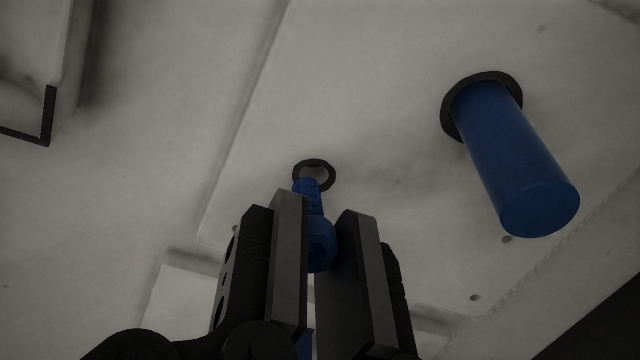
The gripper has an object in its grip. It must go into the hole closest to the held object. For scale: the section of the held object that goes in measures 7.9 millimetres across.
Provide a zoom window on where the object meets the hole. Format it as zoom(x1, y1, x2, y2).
zoom(220, 130, 380, 290)
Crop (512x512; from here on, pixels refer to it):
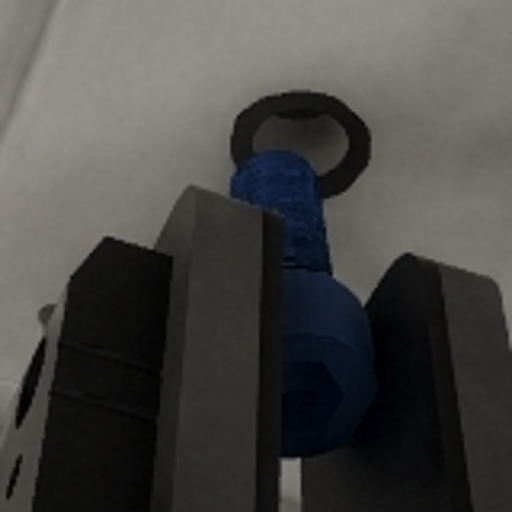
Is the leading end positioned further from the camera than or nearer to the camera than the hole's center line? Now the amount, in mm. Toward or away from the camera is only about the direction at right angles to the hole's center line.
0.0 mm
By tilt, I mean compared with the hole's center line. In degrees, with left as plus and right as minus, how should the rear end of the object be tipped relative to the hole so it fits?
+3°
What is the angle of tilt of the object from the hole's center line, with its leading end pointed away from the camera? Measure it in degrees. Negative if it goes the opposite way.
5
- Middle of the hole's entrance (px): (300, 147)
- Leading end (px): (274, 188)
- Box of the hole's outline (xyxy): [252, 108, 349, 185]
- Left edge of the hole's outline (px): (251, 148)
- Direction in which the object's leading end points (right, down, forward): [-0.08, -0.54, 0.84]
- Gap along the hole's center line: 5.8 mm
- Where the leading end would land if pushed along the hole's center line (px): (273, 147)
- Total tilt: 6°
